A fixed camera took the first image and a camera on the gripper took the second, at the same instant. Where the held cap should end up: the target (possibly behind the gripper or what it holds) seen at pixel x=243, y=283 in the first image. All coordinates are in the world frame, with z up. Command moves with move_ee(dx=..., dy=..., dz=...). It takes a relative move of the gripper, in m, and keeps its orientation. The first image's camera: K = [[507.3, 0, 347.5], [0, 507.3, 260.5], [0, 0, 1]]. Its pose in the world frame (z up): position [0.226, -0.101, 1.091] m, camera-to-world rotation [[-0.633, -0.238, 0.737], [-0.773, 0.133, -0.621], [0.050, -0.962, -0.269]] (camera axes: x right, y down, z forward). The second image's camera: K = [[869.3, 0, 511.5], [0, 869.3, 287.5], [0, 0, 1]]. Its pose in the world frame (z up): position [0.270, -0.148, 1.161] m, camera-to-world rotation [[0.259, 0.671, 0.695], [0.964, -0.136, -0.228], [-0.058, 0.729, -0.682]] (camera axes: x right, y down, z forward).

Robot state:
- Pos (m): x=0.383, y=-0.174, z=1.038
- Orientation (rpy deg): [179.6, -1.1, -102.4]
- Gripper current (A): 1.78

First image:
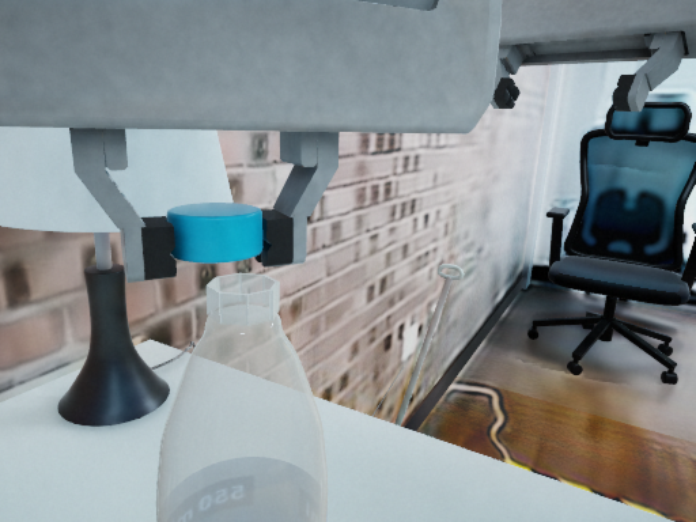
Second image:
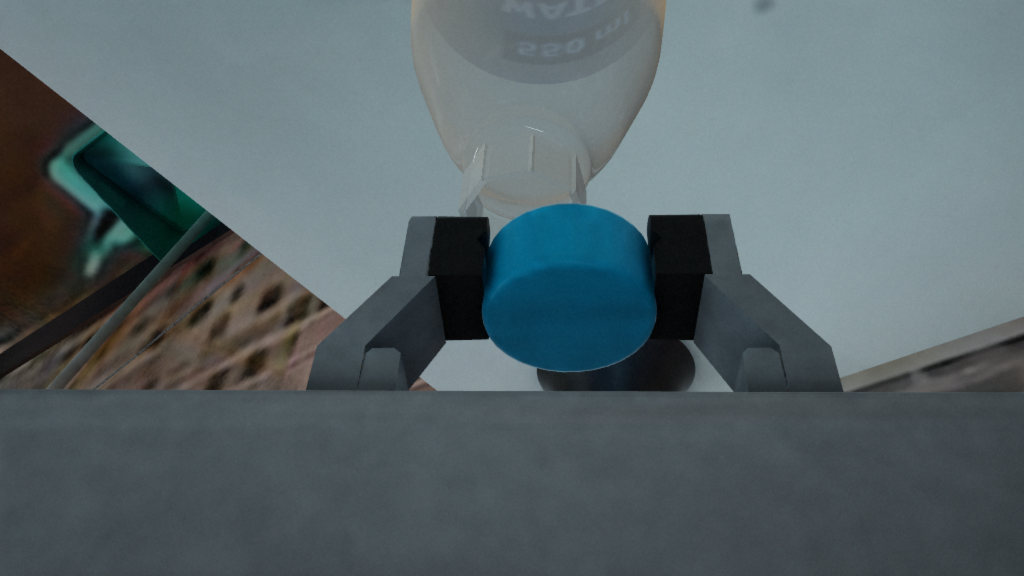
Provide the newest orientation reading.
[179.6, -1.1, -102.4]
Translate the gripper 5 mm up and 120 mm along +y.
move_ee(dx=0.000, dy=0.120, dz=0.005)
